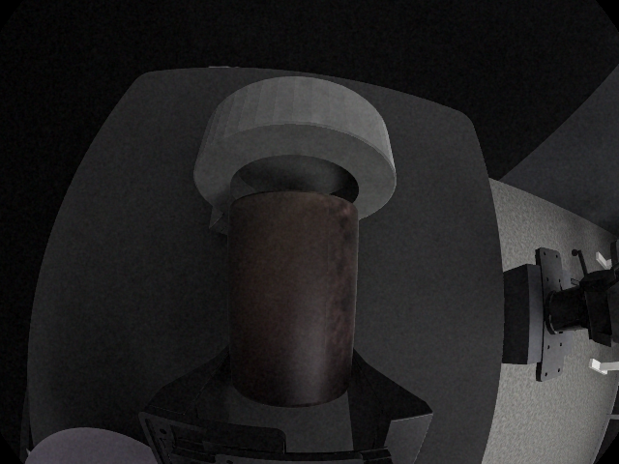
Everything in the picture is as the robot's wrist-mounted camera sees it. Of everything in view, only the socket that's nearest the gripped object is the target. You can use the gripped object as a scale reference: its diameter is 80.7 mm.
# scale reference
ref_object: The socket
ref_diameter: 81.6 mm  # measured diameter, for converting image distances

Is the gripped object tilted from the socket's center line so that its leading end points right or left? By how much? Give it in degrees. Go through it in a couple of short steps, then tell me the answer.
Leading end at (293, 213)
50 mm back along its center line: (291, 294)
If it were straight, that would be at (290, 293)
The difference has a component of 0.8 px right
At about 1.72 px/mm, that's 0.8 / 1.72 = 0.5 mm
Its back end leans asin(0.5 / 50) = 1° that way, so its leading end points left
Final answer: 1 deg left
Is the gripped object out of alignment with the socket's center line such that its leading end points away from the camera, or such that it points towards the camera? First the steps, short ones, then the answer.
If it were straight, the gripped object would be seen about 66° from end-on
It's seen about 73° from end-on
Its back end leans 73 - 66 = 7° away from the camera, so its leading end points towards the camera
Final answer: towards
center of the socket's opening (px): (294, 194)
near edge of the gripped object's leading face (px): (294, 188)
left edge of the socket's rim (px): (231, 192)
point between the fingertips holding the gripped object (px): (293, 351)
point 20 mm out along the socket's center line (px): (293, 223)
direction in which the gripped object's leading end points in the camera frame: [0.01, -0.97, 0.22]
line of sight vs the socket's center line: 61 deg
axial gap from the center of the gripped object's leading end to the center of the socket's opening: 12.1 mm
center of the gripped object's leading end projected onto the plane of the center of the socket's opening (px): (294, 196)
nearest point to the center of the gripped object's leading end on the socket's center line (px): (293, 211)
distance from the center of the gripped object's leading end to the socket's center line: 3.4 mm
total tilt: 7 deg
